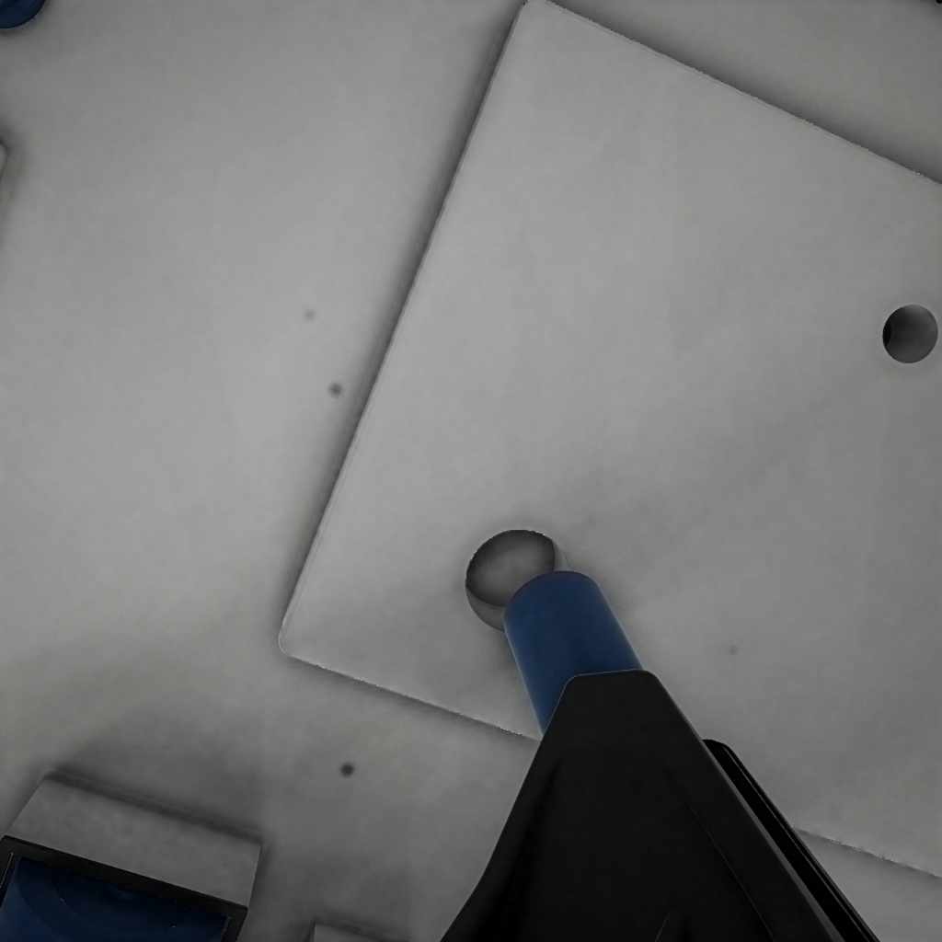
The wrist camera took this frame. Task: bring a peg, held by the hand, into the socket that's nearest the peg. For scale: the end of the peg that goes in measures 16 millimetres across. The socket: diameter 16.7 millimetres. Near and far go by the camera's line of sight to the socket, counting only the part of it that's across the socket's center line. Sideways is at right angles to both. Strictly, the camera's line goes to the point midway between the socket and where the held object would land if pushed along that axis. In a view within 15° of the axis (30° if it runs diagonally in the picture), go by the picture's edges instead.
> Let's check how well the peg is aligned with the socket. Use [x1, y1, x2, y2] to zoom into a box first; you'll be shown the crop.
[410, 430, 650, 670]
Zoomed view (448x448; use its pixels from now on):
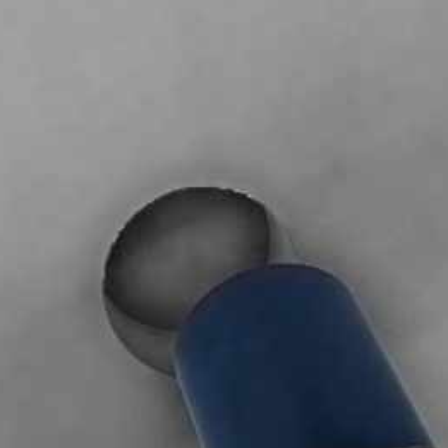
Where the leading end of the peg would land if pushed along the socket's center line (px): [252, 315]
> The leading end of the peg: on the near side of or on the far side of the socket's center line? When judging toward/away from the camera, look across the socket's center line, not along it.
Far side
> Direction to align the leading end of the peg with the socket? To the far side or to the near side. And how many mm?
Near side, 4.7 mm
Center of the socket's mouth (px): [202, 284]
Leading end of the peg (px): [267, 341]
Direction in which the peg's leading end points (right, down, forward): [-0.19, -0.48, 0.86]
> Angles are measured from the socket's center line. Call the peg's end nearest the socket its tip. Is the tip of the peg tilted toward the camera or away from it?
toward
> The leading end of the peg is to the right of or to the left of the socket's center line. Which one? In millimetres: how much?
Right, 2.4 mm
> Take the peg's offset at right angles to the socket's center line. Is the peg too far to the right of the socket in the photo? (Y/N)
Y
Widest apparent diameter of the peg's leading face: 196 px
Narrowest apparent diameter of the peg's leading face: 151 px
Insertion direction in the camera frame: [-0.10, -0.16, 0.98]
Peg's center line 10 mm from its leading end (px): [302, 419]
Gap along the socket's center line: 7.0 mm
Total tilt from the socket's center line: 20°
